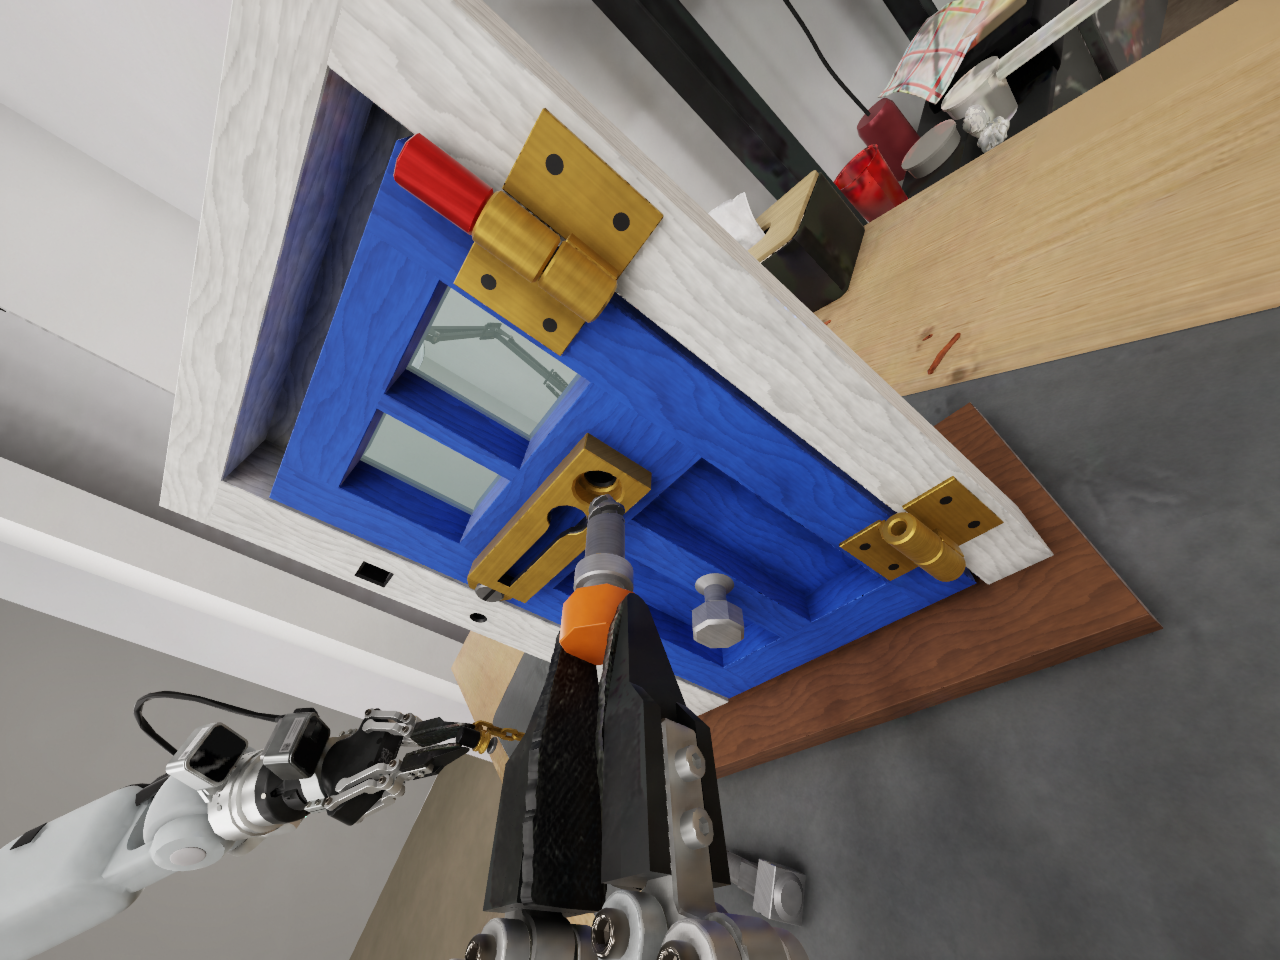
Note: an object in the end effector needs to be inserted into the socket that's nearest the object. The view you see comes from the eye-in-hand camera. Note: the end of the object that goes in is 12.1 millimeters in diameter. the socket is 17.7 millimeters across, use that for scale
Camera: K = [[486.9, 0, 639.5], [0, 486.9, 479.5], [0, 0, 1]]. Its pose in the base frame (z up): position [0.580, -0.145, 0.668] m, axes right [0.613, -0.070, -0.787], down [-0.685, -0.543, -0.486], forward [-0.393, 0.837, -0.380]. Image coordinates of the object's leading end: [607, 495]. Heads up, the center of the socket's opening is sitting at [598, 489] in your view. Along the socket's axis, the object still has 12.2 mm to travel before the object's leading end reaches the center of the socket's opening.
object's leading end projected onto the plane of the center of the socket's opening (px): [610, 472]
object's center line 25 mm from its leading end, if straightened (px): [599, 552]
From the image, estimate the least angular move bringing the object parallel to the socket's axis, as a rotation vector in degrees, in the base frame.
[-4, 1, -1]
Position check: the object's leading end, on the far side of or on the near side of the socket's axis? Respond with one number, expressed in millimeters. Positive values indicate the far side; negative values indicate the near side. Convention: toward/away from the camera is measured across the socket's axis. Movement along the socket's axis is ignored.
-9
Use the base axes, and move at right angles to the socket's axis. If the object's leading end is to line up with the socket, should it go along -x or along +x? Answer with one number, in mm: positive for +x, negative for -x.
-10
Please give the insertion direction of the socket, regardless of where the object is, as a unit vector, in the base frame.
[0.18, 0.98, 0.00]
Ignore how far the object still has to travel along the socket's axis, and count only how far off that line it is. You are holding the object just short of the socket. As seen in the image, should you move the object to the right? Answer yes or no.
No
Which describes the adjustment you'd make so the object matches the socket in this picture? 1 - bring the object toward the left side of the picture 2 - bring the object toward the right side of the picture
1
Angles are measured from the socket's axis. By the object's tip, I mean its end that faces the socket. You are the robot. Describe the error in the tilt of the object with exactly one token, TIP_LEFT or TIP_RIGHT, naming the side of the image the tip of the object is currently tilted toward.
TIP_LEFT
